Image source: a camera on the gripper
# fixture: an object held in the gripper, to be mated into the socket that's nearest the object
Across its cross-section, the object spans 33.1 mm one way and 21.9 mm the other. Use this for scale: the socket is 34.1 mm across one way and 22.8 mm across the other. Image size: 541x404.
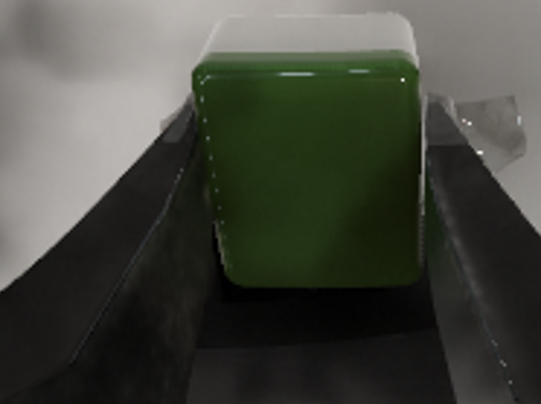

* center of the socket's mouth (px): [296, 257]
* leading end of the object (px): [325, 252]
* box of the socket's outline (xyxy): [206, 212, 395, 303]
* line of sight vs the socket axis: 45 deg
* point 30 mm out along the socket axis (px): [283, 135]
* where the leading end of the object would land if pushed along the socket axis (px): [328, 278]
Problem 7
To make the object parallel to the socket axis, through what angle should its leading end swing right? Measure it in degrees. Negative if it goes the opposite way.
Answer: -1
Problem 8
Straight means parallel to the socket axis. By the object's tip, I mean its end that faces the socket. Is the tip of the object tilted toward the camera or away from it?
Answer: toward
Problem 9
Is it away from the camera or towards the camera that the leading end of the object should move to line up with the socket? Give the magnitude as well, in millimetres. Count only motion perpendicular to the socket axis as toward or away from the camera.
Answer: 6.6 mm away
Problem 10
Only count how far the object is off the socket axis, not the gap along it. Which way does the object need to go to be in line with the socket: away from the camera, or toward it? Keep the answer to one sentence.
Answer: It needs to go away from the camera.
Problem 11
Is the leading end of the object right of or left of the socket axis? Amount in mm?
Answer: 5.6 mm right
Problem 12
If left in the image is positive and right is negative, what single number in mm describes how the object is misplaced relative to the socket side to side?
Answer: -5.6 mm
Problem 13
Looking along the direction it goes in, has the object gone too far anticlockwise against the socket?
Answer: No
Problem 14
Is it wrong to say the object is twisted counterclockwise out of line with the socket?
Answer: Yes
